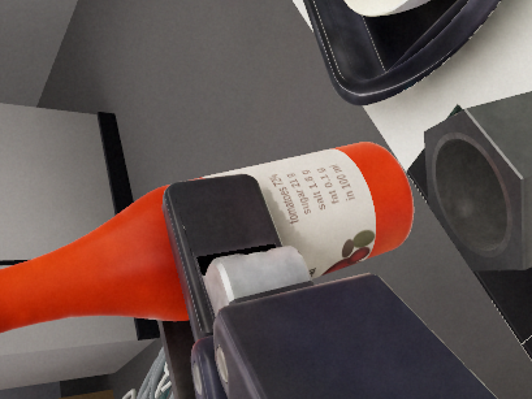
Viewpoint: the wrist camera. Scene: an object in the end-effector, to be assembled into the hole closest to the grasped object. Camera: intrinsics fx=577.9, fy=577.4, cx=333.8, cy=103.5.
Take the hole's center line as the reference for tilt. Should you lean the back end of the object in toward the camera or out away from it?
away
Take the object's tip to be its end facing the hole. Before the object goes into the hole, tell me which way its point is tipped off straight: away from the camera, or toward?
Away
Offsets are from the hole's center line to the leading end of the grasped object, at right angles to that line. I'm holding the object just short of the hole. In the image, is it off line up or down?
up
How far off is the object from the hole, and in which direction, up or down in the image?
8 mm up
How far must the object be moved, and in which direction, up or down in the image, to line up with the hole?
8 mm down
